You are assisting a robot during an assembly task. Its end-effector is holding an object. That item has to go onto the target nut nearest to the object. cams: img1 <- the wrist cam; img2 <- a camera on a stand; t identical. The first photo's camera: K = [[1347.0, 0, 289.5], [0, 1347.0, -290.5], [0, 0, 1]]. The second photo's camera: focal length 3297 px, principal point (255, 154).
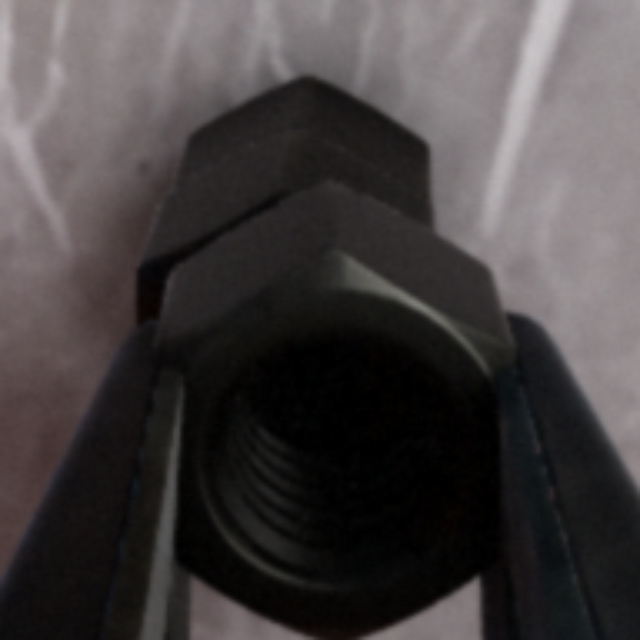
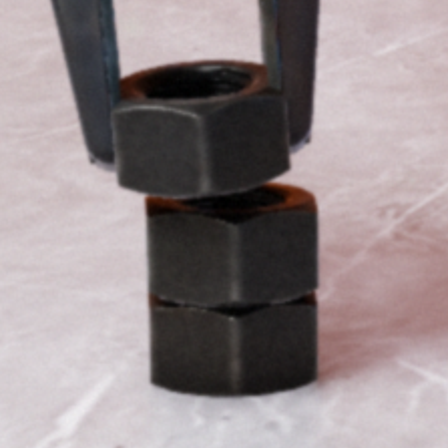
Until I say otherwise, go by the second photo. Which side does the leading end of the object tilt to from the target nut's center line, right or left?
right

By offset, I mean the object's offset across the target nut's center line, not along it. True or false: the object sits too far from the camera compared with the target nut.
False

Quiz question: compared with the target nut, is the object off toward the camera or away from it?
Toward it

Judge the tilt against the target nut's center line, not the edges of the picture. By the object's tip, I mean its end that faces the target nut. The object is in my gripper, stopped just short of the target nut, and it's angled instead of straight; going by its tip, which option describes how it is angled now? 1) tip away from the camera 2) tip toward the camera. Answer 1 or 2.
1

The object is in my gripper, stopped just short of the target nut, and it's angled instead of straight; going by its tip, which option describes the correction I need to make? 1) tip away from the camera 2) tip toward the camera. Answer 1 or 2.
2
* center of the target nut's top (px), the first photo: (285, 360)
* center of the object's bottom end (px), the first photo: (331, 352)
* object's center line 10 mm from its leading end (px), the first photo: (334, 433)
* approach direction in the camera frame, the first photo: [0.09, -0.15, 0.98]
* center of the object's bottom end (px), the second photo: (203, 172)
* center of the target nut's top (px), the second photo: (230, 196)
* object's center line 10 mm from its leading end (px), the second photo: (196, 102)
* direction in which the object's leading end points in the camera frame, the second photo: [0.08, 0.96, 0.28]
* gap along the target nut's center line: 4 mm
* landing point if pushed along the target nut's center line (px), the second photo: (203, 202)
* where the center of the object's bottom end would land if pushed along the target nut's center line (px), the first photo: (334, 318)

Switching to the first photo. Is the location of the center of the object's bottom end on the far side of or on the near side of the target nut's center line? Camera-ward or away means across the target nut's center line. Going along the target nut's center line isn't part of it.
near side
